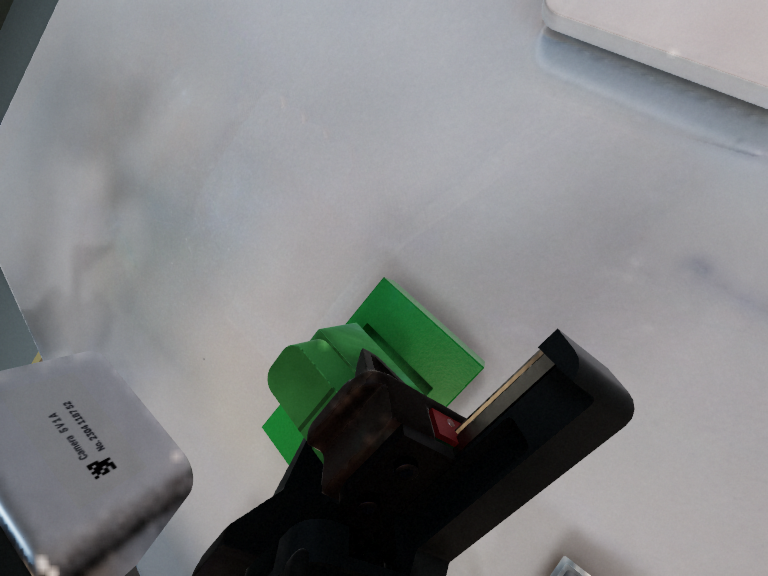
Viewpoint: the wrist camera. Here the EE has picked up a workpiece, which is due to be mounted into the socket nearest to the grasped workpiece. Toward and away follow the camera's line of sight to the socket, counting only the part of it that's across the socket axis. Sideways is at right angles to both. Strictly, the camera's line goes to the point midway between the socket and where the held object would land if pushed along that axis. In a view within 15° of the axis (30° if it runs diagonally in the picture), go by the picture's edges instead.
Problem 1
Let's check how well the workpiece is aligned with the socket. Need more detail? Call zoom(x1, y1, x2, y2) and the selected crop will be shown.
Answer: zoom(310, 300, 500, 490)
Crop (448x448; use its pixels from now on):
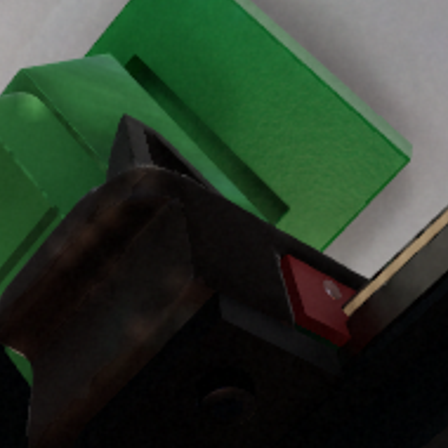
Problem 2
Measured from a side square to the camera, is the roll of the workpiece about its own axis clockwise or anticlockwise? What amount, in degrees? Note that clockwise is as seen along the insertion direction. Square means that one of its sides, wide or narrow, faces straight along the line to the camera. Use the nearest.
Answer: 16° anticlockwise
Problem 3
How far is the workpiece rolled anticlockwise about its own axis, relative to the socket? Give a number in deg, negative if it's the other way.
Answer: -1
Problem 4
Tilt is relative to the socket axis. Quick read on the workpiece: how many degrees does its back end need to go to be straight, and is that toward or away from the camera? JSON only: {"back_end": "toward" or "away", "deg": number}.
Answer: {"back_end": "toward", "deg": 5}
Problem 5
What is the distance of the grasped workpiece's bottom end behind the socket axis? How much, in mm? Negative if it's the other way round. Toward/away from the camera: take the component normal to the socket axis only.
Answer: -4.0
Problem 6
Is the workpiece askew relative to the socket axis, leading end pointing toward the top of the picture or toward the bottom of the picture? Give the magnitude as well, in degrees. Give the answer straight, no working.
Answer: 1° up
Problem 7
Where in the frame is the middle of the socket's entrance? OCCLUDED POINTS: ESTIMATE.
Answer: (174, 166)
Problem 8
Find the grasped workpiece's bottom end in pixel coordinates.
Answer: (153, 178)
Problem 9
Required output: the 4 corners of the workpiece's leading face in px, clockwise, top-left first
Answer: (109, 51), (280, 233), (200, 315), (44, 132)
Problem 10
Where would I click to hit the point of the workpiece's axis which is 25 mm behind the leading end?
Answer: (103, 207)
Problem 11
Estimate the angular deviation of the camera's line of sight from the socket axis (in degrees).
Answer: 23
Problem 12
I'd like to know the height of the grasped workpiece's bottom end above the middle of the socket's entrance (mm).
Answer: 25.7
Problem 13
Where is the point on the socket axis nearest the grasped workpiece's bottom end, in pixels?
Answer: (140, 185)
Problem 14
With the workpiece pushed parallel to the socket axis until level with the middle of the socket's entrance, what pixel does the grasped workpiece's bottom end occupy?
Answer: (186, 160)
